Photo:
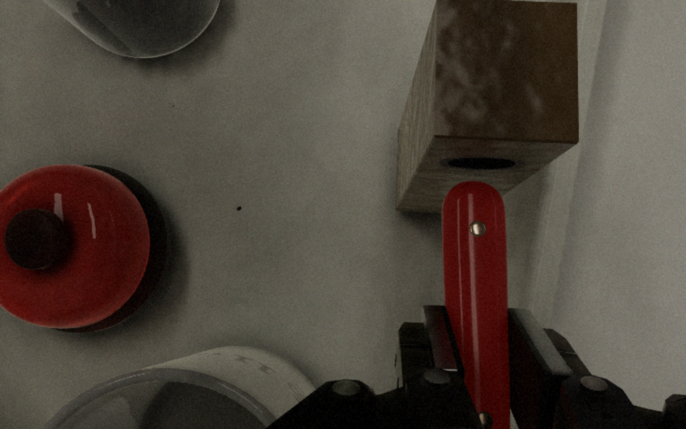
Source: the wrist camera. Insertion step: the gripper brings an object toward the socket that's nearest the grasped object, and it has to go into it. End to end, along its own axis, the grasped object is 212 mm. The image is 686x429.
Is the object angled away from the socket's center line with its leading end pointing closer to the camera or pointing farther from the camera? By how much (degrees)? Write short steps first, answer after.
If it were straight, the object would be seen about 78° from end-on
It's seen about 69° from end-on
Its rear end leans 78 - 69 = 9° closer to the camera, so its leading end points farther from the camera
Answer: Farther, 9 degrees

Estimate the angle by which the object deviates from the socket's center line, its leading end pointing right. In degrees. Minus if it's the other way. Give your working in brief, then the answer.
Leading end at [472, 182]
50 mm back along its center line: [477, 360]
If it were straight, that would be at [469, 360]
The difference has a component of 8.0 px right
At about 3.82 px/mm, that's 8.0 / 3.82 = 2.1 mm
Its rear end leans asin(2.1 / 50) = 2° that way, so its leading end points left
Answer: -2

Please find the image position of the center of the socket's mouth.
[481, 163]

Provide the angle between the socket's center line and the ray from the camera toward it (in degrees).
76 degrees

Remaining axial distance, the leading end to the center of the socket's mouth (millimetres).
4.6 mm

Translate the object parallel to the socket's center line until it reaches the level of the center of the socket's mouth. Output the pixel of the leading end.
[472, 166]

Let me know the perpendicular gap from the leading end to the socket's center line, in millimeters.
4.3 mm
